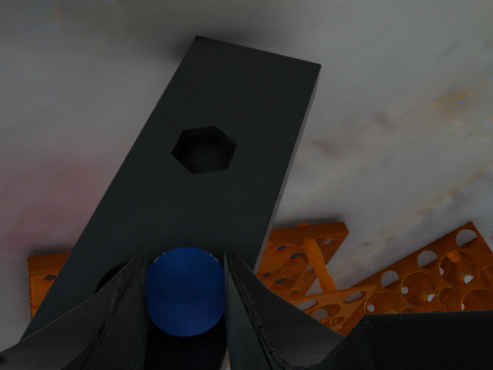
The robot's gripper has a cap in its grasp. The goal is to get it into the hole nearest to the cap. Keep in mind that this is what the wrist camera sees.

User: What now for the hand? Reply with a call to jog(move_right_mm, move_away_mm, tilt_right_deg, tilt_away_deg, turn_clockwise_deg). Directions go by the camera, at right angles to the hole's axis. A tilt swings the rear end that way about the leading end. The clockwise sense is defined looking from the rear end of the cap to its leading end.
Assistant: jog(-13.7, 7.4, -2, -11, 0)
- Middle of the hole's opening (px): x=135, y=296
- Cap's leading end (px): x=187, y=302
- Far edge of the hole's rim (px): x=130, y=260
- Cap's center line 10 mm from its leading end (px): x=185, y=280
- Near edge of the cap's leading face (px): x=194, y=335
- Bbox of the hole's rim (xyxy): [93, 259, 176, 336]
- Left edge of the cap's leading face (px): x=148, y=310
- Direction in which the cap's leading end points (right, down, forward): [-0.03, 0.74, 0.67]
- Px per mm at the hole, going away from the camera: 3.2
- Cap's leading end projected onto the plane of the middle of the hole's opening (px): x=187, y=309
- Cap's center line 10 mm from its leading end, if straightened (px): x=185, y=286
